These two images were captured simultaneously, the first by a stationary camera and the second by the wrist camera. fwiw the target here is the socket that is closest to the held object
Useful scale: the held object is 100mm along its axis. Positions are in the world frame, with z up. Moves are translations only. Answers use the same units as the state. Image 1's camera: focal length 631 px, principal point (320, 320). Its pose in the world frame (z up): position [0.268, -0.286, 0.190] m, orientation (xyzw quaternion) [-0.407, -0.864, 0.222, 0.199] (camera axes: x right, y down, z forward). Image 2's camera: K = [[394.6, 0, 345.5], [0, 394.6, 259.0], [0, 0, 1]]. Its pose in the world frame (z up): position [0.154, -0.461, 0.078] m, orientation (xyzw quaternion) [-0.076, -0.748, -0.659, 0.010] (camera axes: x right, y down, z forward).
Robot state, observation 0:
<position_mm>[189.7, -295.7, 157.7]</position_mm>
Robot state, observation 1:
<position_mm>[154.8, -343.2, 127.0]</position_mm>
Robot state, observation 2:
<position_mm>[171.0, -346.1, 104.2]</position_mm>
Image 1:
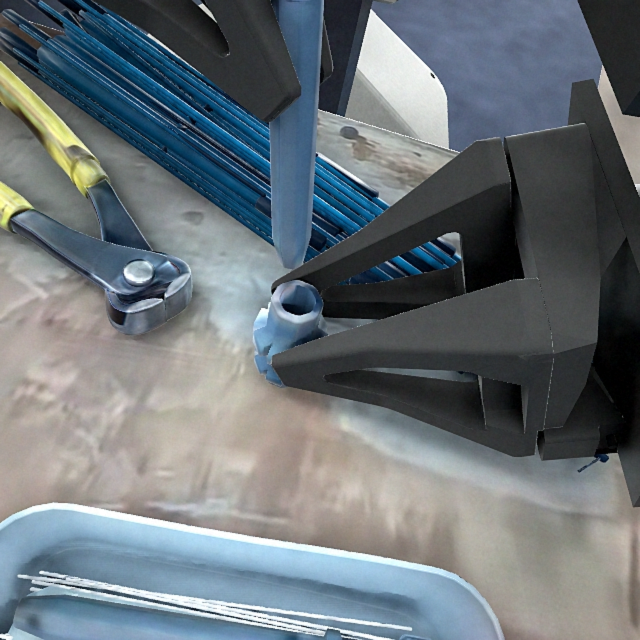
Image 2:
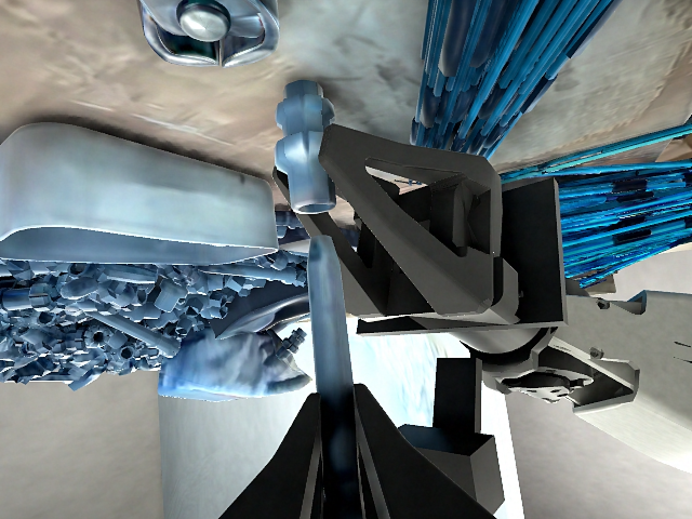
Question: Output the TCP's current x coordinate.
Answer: 171.0
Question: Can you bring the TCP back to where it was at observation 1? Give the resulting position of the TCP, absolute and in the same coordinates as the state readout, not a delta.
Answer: [154.8, -343.2, 127.0]
